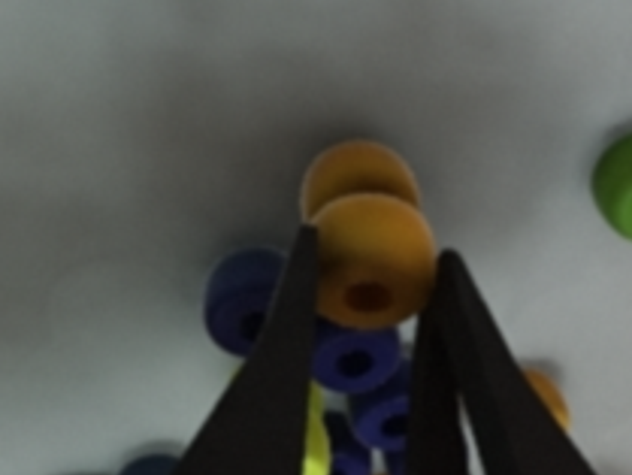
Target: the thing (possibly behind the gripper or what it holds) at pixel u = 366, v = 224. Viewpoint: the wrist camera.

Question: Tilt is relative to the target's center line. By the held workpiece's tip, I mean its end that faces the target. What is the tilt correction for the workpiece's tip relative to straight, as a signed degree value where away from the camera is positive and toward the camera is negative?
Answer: +11°
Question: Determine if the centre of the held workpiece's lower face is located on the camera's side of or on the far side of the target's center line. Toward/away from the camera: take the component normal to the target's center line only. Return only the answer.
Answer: camera's side
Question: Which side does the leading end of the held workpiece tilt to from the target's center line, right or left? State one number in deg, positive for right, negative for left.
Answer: 12
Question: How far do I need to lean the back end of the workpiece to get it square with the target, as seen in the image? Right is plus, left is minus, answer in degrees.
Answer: 12°
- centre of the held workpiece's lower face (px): (369, 230)
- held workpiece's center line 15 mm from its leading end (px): (368, 284)
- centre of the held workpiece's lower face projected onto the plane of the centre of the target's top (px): (363, 209)
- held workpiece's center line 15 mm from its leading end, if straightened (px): (380, 272)
